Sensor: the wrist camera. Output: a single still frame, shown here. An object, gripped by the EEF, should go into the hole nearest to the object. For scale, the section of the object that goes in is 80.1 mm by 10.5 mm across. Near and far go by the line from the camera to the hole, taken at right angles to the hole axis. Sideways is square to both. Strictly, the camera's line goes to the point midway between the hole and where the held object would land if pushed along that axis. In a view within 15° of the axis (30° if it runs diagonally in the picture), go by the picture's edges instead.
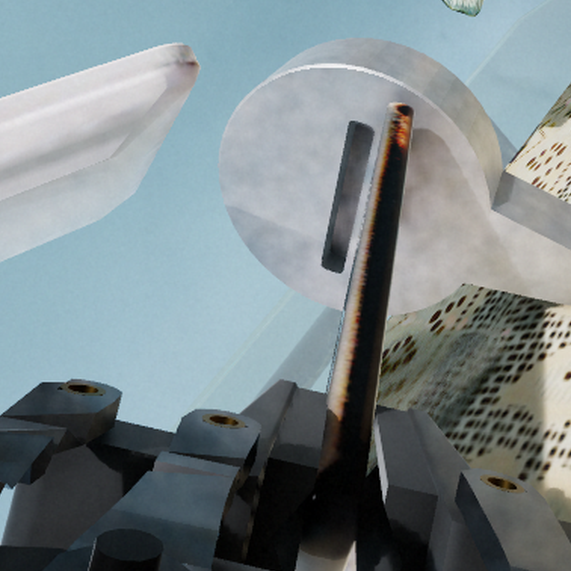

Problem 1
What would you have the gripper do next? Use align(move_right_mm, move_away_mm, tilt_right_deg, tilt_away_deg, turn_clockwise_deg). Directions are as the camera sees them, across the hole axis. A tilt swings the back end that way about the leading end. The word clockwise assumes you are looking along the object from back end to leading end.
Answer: align(-8.0, 25.2, -12, 0, 0)
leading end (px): [383, 177]
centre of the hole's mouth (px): [345, 202]
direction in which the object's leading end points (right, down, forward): [0.15, -0.59, 0.79]
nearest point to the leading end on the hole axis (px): [341, 208]
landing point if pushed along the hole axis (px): [387, 172]
